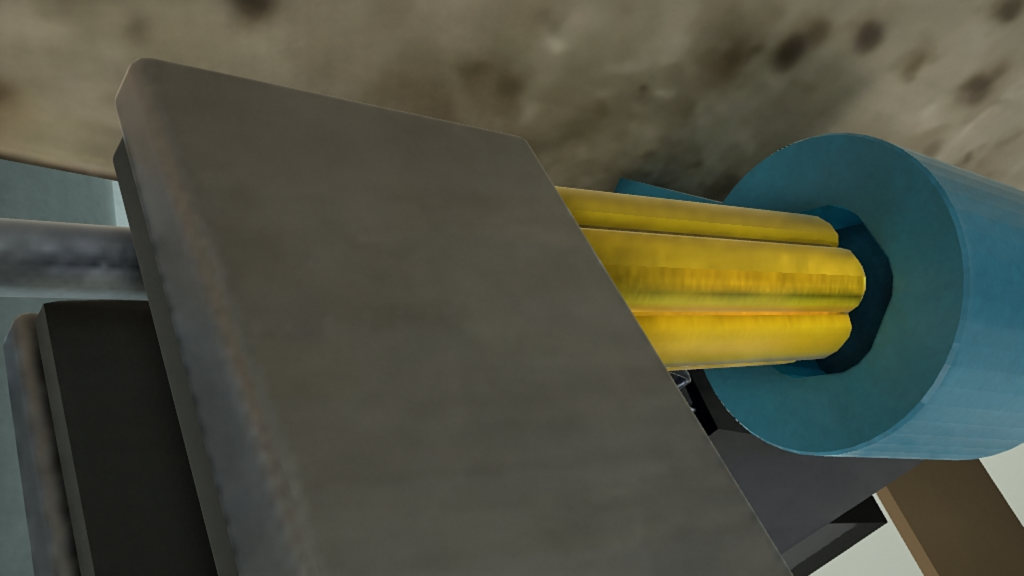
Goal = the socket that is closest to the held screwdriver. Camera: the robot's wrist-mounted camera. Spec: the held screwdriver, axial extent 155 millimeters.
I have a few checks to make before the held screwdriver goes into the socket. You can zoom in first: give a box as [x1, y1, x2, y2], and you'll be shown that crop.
[520, 30, 980, 490]
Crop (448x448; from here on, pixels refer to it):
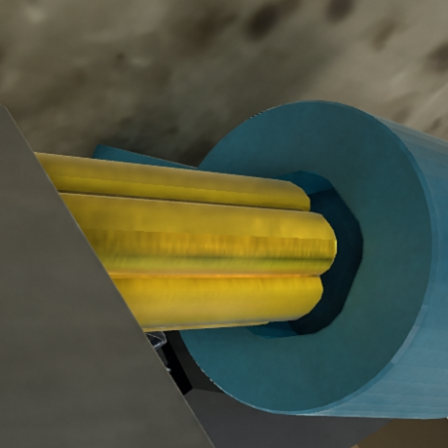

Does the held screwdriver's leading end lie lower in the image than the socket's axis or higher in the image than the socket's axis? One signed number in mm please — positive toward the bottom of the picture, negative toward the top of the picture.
-0.1

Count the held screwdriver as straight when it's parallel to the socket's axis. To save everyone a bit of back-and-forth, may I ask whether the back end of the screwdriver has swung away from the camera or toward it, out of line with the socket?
Toward

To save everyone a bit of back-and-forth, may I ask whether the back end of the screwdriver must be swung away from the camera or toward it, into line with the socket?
Away

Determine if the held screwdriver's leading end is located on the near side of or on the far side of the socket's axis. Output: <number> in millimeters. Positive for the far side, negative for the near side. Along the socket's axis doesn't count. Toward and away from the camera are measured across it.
0.1

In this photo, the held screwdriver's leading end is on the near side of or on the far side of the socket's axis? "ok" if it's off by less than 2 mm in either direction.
ok

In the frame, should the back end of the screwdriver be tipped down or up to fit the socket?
up

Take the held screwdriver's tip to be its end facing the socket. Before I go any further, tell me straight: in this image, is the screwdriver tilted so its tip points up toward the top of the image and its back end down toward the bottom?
Yes

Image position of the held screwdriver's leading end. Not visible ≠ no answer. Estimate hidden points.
(279, 253)

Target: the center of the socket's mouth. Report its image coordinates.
(284, 254)

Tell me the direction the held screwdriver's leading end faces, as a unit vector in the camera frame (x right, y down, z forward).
[0.74, 0.02, 0.67]

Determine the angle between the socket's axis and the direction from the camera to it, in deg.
36°

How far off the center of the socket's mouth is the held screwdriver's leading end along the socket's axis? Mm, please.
0.9 mm

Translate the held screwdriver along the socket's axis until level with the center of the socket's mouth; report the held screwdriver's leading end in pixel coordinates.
(283, 254)

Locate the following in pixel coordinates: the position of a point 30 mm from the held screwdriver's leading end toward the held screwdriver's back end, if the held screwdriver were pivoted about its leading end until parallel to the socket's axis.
(96, 218)

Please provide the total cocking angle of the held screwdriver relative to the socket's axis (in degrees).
7°
